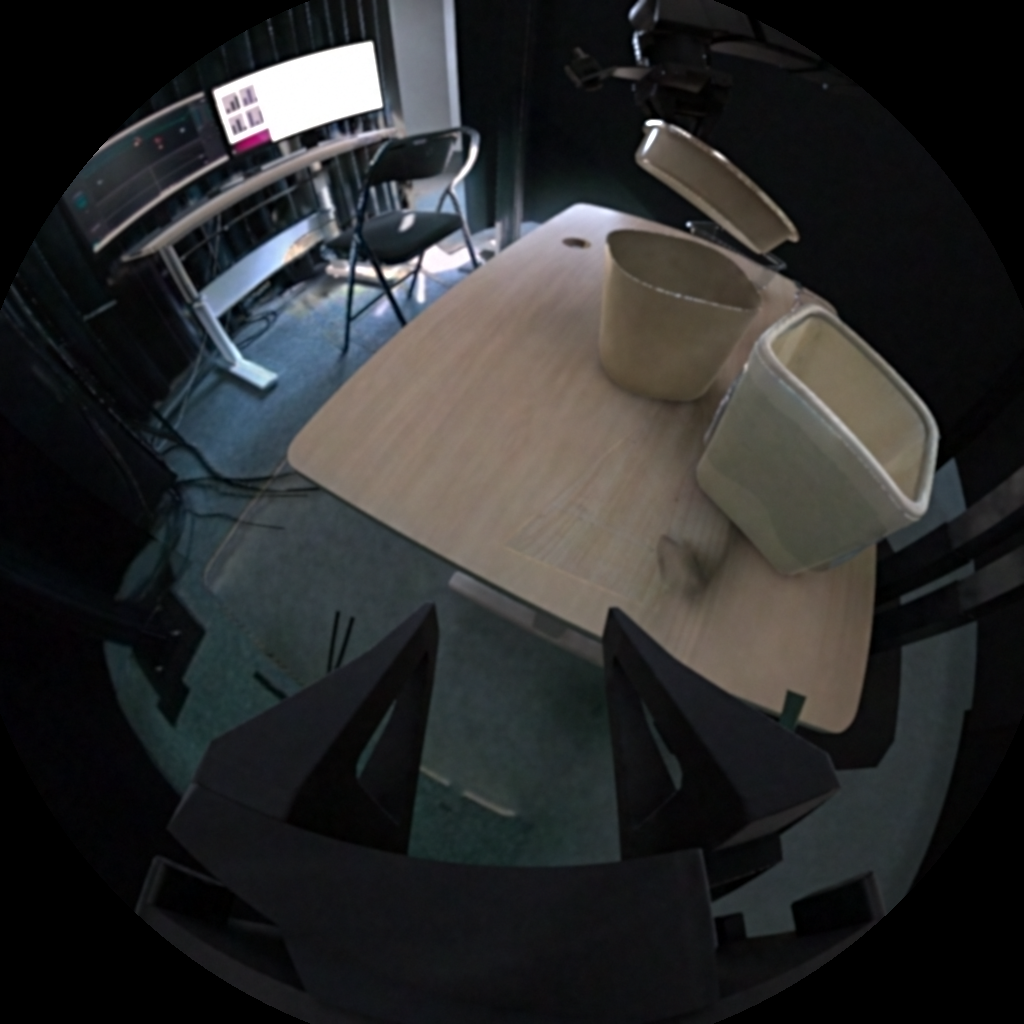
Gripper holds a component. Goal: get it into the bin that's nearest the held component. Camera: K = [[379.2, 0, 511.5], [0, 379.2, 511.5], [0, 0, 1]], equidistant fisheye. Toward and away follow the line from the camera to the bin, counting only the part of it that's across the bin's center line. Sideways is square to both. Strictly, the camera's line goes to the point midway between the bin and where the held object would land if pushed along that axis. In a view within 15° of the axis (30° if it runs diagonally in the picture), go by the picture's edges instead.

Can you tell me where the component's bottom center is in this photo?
[698, 203]

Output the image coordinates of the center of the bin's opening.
[685, 262]

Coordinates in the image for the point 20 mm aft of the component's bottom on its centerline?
[711, 187]

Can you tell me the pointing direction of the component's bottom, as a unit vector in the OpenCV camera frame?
[-0.43, 0.47, 0.77]

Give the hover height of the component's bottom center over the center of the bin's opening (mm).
58.4

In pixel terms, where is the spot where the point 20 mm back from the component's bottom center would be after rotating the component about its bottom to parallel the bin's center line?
[703, 183]

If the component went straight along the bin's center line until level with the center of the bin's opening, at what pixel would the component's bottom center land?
[682, 257]

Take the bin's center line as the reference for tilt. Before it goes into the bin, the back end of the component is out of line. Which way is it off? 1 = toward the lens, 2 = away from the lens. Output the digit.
2

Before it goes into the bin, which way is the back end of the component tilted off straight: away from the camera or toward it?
The back end is tilted 16° away from the camera.

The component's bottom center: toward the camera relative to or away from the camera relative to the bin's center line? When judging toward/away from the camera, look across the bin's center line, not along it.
away

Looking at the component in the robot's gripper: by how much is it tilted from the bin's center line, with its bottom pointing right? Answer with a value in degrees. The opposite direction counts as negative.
-21

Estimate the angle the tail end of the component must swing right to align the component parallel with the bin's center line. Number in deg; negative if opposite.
-21

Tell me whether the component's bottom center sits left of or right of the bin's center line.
left

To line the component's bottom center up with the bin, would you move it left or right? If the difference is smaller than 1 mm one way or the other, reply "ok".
right
